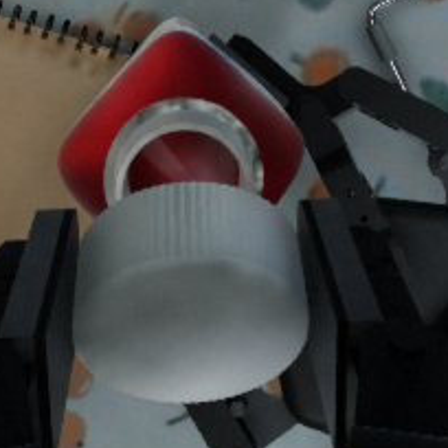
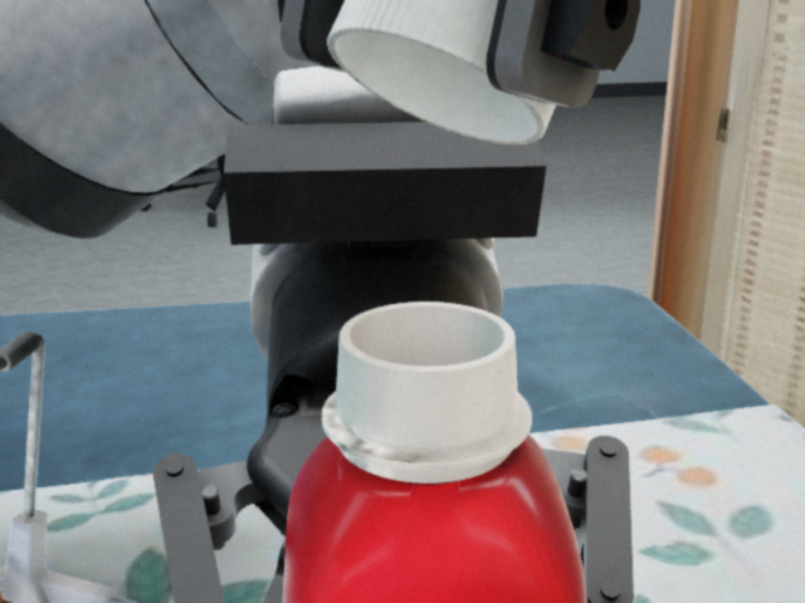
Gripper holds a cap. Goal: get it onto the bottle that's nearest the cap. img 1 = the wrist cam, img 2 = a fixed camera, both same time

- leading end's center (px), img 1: (189, 257)
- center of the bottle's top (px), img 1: (184, 192)
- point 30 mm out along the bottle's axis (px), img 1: (187, 227)
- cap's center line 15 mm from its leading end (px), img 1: (191, 330)
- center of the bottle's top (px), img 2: (427, 332)
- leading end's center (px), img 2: (434, 91)
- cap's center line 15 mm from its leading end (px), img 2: (467, 14)
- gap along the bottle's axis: 45 mm
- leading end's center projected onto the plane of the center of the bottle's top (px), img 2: (432, 329)
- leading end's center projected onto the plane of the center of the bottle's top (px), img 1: (185, 200)
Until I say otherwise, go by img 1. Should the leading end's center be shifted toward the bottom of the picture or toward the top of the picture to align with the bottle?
up
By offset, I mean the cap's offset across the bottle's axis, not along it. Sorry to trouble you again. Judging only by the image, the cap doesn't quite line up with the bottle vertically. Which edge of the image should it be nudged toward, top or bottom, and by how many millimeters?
Top, 2 mm
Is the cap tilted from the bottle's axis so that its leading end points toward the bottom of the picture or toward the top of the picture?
up
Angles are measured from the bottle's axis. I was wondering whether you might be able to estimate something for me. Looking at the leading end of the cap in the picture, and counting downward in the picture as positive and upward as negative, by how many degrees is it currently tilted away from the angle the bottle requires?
-35°
